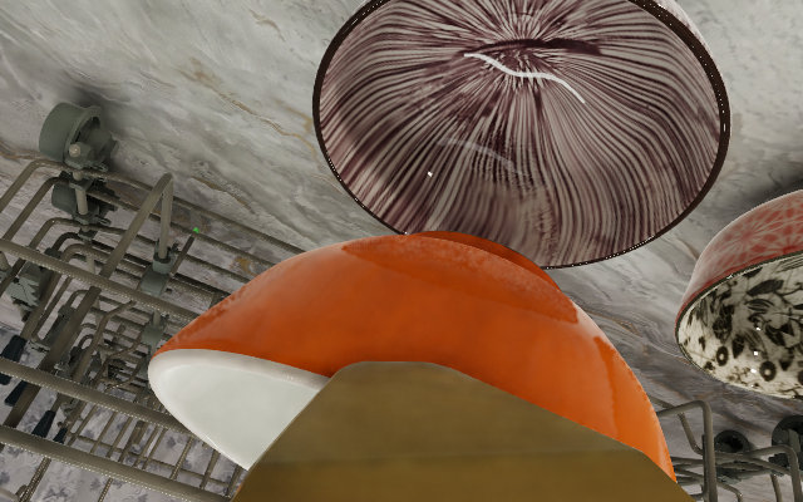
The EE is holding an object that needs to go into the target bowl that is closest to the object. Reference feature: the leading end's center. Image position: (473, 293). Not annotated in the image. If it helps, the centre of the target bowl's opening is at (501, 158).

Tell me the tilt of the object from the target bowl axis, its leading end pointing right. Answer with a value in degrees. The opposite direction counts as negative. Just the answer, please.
9
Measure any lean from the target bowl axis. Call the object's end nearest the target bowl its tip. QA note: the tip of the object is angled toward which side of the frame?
Right
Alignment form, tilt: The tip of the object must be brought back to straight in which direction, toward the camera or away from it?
The tip must be brought back 2° toward the camera.
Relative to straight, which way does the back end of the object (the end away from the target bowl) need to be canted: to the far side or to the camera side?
Far side
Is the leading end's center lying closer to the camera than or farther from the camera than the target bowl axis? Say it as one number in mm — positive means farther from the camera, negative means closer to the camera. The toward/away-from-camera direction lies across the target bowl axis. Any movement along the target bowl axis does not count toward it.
13.9
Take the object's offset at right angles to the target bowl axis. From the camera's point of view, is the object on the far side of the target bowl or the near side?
The far side
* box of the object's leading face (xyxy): [385, 227, 570, 346]
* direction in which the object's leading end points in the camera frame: [0.37, -0.75, 0.54]
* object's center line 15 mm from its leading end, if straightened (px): (463, 342)
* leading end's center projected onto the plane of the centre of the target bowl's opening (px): (492, 189)
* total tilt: 9°
